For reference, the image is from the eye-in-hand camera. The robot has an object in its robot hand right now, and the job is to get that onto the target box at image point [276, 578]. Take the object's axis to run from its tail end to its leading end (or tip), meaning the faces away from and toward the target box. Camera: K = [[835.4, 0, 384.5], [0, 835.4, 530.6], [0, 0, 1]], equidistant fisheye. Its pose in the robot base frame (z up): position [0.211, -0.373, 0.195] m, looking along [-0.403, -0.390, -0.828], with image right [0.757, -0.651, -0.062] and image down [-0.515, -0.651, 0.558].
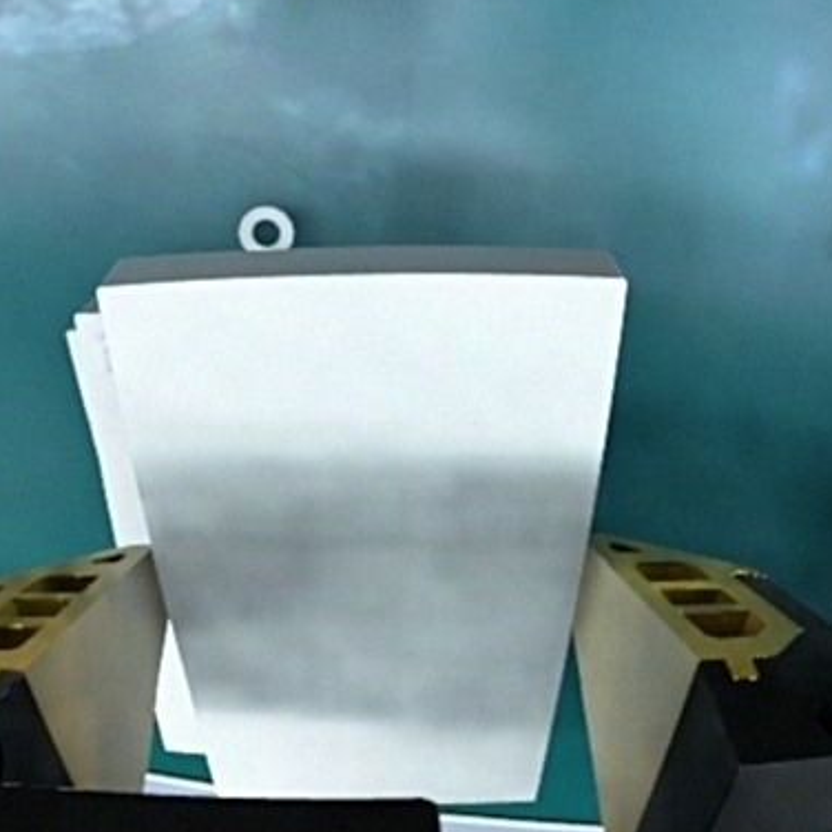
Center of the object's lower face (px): (370, 567)
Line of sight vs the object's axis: 41.2°
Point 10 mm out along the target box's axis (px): (269, 605)
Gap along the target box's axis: 21.3 mm
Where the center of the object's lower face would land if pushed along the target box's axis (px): (378, 509)
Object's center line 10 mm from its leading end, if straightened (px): (366, 598)
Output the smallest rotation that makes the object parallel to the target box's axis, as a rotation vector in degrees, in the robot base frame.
[-6, 1, 0]
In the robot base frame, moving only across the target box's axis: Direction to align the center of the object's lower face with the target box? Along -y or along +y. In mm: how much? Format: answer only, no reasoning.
0.4 mm +y
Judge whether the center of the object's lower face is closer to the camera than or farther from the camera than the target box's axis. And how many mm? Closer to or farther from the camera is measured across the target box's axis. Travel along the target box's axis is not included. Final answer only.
24.7 mm closer
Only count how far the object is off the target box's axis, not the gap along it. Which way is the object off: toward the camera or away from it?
Toward the camera, 24.7 mm.
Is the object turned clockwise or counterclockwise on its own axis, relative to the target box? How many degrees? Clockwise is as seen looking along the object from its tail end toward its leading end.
0.7° counterclockwise
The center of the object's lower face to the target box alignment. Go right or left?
Left
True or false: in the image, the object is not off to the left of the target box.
True
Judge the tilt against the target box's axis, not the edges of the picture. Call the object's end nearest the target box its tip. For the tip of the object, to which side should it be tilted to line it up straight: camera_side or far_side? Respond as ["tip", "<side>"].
["tip", "far_side"]
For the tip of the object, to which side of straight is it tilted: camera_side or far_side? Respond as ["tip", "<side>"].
["tip", "camera_side"]
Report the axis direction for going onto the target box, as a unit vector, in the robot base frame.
[0.00, 0.00, -1.00]
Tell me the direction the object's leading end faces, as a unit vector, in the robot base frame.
[0.01, 0.10, -1.00]
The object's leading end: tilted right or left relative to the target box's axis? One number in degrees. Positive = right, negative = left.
-4.2
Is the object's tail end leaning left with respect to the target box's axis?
No
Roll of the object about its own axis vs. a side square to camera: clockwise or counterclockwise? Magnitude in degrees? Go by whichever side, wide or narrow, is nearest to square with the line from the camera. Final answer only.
2.5° counterclockwise
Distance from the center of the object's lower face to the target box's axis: 31.4 mm
